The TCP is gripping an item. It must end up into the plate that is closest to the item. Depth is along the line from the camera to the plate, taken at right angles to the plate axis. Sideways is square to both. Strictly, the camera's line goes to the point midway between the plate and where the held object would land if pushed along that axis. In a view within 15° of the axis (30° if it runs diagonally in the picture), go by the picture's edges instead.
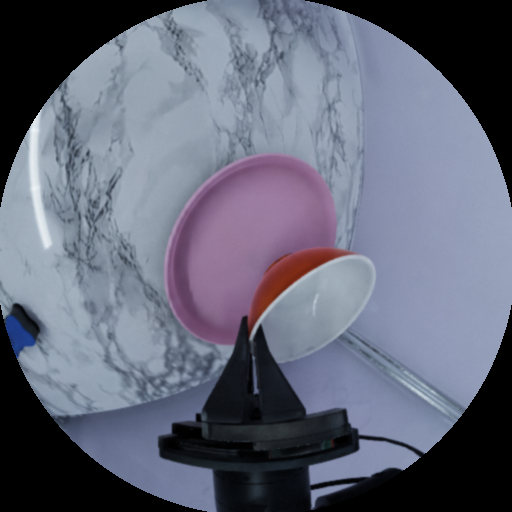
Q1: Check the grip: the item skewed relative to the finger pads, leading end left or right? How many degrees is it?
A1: 17 degrees left

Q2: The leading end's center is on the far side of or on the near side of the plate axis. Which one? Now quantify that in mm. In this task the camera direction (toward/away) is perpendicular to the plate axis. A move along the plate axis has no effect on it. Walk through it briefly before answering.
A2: Leading end at (289, 279), plate at (276, 266)
Gap along the axis ≈ 8.7 mm
Pushed straight in, it lands at (283, 275)
Its miss has a component of 10.4 px to the far side
Scale that way ≈ 0.64 px/mm
Offset = 10.4 / 0.64 = 16.2 mm
So: 16.2 mm to the far side

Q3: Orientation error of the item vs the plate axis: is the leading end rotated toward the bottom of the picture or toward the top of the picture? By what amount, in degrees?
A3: 13 degrees up

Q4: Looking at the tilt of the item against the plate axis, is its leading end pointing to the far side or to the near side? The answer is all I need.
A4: Far side
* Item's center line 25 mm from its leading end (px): (302, 295)
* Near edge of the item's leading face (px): (270, 265)
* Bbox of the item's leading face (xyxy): [260, 252, 314, 301]
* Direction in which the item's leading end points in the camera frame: [-0.33, -0.50, 0.80]
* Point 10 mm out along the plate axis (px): (283, 271)
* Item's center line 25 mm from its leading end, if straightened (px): (308, 291)
